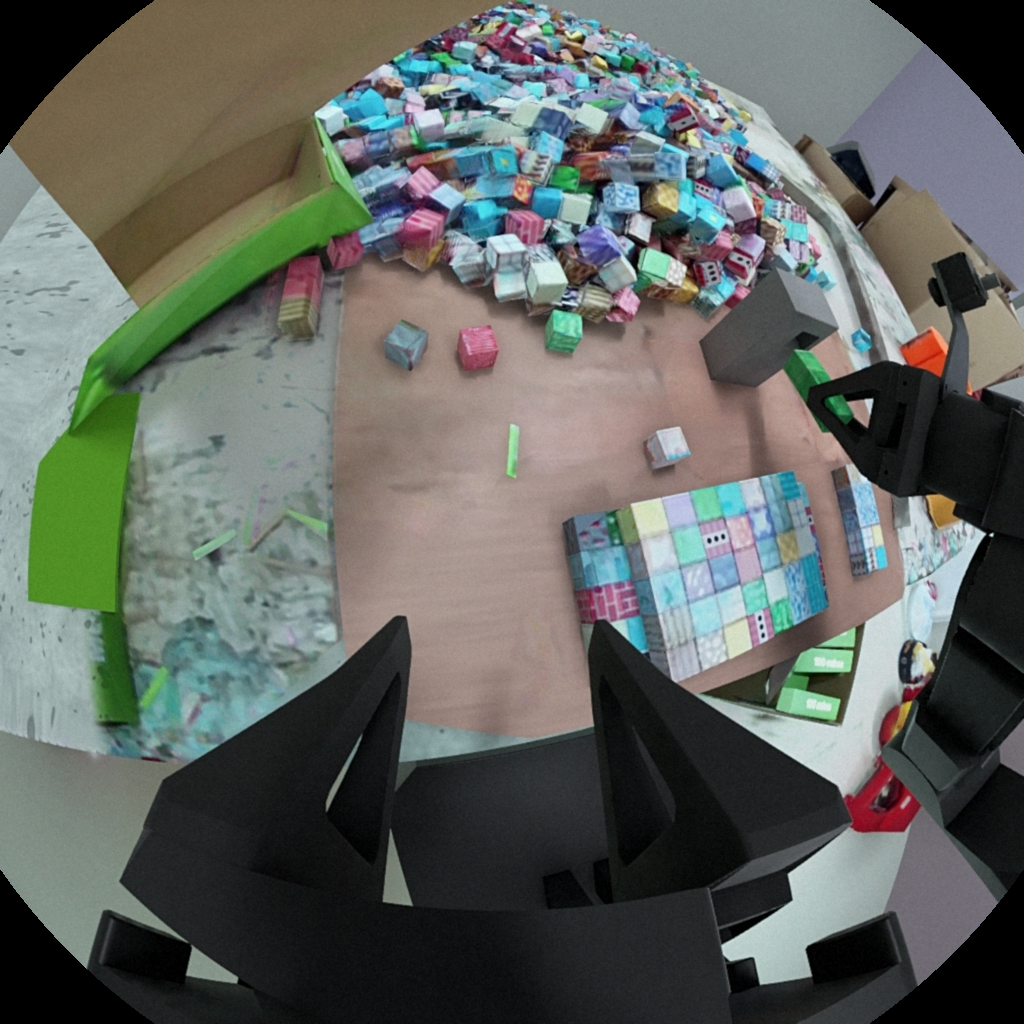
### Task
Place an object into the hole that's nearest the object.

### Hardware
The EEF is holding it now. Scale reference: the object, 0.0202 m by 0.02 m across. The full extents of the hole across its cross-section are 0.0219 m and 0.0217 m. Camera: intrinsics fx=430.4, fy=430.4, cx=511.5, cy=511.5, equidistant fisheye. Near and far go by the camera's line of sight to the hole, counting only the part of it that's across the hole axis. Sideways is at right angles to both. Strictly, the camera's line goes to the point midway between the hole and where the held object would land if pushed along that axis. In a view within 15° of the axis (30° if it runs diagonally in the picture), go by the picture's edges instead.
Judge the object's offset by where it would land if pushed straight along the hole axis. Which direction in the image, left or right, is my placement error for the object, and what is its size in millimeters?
Left, 9 mm

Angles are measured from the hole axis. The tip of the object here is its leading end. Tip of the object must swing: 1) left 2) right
2

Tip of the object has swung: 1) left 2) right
1

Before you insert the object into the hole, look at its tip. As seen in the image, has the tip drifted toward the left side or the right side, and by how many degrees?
The left side, 14 degrees

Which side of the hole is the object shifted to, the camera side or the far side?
The far side, 5 mm.

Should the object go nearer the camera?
Yes

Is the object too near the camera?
No

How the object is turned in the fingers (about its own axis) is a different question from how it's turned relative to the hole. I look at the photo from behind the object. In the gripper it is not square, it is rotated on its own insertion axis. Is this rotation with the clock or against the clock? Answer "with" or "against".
against

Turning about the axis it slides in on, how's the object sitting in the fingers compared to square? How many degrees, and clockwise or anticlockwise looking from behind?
7 degrees anticlockwise

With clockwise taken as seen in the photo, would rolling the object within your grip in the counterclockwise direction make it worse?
Yes

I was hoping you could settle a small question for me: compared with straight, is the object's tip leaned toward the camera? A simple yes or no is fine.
No

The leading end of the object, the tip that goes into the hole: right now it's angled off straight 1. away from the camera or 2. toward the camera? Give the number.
1

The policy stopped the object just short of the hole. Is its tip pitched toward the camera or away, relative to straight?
Its tip is pitched away from the camera.

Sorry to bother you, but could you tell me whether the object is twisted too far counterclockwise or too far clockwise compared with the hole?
Counterclockwise

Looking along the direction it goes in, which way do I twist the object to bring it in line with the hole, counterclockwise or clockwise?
Twist it 7° clockwise.
